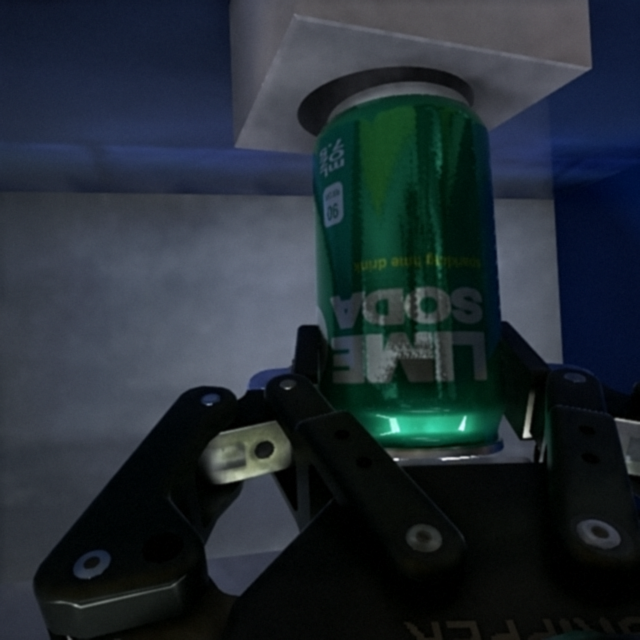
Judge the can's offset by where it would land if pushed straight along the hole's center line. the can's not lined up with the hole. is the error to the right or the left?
to the right
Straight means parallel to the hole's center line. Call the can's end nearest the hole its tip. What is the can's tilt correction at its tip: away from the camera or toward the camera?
The tip needs 5° toward the camera.
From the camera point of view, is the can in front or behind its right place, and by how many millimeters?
In front, 4 mm
